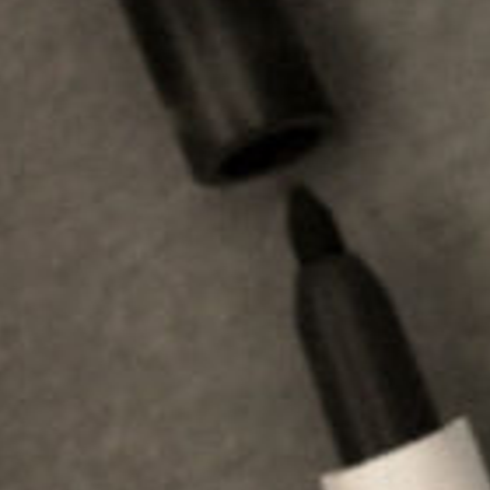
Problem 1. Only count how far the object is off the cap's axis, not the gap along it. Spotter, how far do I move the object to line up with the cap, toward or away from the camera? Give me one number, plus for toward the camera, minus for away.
-8.7 mm
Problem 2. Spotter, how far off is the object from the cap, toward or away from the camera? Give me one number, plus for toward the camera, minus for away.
+8.7 mm
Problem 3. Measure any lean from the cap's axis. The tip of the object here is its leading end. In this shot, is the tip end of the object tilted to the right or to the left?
It's tilted to the right.
